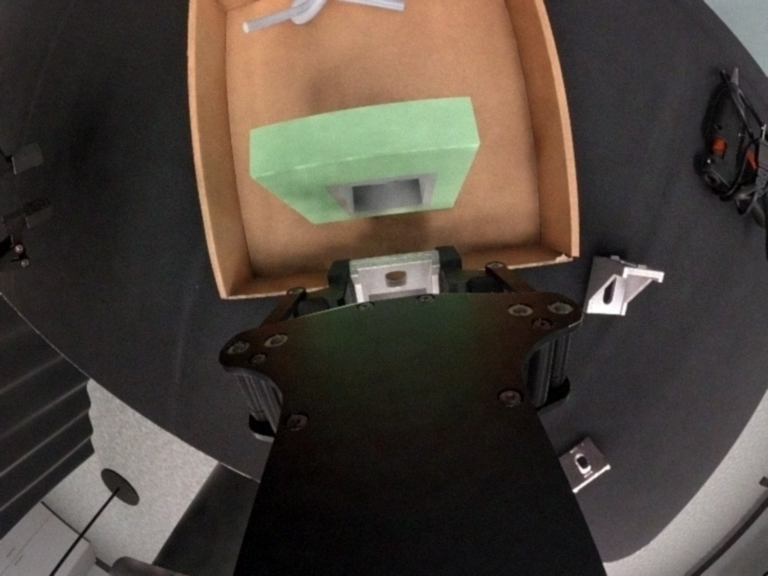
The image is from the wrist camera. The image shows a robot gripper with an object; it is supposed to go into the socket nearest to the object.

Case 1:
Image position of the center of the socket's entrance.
(385, 197)
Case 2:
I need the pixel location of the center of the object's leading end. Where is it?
(394, 268)
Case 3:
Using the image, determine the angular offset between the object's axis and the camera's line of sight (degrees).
70
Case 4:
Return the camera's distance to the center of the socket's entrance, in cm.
16.1 cm
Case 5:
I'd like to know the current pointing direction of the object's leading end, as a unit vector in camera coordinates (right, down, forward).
[-0.11, -0.95, 0.30]
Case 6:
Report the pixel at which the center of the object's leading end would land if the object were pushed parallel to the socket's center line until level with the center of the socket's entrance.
(386, 197)
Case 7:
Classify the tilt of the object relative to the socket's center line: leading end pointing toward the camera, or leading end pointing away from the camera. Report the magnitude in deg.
15° away
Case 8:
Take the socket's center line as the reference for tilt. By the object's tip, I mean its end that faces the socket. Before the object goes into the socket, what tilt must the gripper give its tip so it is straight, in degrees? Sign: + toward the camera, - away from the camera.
+15°
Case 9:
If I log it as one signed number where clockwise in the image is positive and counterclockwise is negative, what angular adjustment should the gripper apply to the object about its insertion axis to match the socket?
-2°
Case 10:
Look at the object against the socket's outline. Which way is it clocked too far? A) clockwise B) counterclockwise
A
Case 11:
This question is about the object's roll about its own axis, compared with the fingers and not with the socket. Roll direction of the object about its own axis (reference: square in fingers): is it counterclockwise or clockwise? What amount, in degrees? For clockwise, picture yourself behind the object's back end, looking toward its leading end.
1° clockwise
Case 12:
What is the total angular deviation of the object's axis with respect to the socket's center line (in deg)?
15
